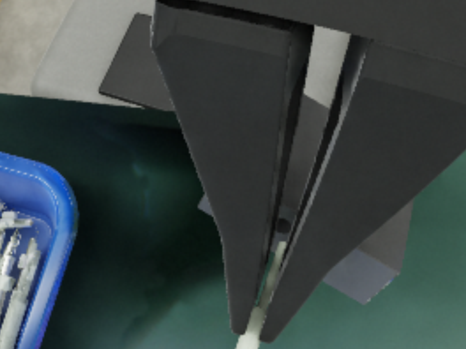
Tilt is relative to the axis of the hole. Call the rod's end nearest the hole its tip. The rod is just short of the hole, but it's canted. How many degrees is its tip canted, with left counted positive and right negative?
+4°
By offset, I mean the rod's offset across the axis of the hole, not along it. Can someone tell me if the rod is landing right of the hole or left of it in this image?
It's landing right of it.
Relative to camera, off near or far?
Far
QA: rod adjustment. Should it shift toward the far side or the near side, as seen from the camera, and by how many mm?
Near side, 2.0 mm
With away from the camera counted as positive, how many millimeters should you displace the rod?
-2.0 mm
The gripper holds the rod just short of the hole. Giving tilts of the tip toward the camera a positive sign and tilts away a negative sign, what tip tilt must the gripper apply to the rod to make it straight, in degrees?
-5°
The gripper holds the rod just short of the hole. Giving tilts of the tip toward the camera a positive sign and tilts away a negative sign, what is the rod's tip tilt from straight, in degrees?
+5°
